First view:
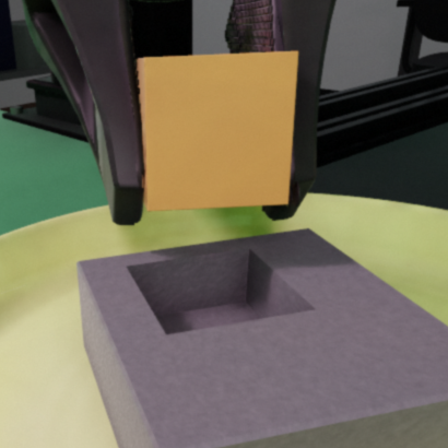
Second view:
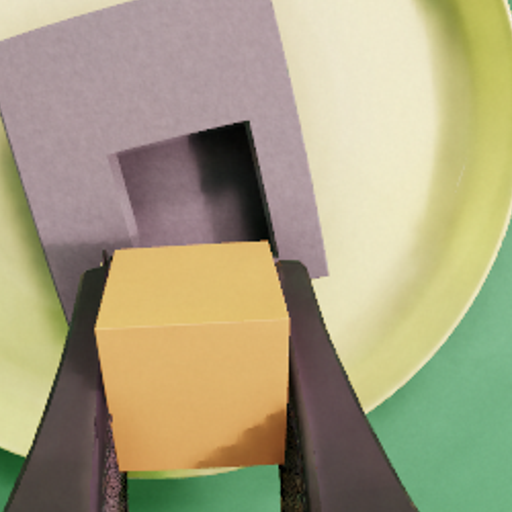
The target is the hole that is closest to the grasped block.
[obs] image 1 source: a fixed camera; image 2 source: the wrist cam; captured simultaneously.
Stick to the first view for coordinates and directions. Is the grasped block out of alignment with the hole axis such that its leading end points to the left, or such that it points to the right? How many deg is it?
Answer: 1° right
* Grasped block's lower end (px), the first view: x=204, y=193

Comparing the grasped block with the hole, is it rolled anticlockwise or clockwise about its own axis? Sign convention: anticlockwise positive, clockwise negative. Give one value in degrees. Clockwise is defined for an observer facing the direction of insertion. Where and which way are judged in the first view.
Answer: -10
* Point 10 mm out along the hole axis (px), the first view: x=214, y=243

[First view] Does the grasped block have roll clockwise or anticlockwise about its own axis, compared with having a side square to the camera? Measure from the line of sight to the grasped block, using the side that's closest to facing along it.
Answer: Anticlockwise
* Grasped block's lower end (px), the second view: x=195, y=312

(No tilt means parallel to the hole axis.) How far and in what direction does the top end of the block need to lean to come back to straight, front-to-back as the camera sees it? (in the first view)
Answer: 7° toward the camera

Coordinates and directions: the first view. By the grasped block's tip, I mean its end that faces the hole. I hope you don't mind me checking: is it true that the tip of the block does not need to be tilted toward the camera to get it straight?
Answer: Yes
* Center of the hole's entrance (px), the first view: x=212, y=286
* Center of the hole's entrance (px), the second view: x=195, y=206

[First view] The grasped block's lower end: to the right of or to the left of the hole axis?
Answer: Left

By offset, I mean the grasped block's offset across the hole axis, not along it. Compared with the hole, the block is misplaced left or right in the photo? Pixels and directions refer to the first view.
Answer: Left
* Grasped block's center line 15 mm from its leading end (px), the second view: x=196, y=353

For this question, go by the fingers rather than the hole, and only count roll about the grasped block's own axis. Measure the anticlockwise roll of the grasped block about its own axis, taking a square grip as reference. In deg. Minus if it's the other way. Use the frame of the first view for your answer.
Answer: 0
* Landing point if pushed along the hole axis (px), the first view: x=203, y=250
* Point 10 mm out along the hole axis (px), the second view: x=196, y=217
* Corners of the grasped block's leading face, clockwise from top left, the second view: x=114, y=249, x=267, y=240, x=267, y=369, x=131, y=376

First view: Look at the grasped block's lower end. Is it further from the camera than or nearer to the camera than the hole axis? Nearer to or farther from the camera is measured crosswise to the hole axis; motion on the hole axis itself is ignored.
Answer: Further

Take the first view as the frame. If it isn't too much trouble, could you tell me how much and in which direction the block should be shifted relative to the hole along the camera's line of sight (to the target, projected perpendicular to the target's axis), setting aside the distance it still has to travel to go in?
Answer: 18.5 mm toward the camera
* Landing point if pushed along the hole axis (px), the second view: x=194, y=288
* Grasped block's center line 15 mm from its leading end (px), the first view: x=205, y=126
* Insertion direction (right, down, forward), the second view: [0.02, -0.38, 0.92]

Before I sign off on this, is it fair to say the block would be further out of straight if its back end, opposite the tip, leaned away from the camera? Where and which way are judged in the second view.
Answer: Yes

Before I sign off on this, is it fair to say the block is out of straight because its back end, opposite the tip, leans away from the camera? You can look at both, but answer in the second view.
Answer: Yes
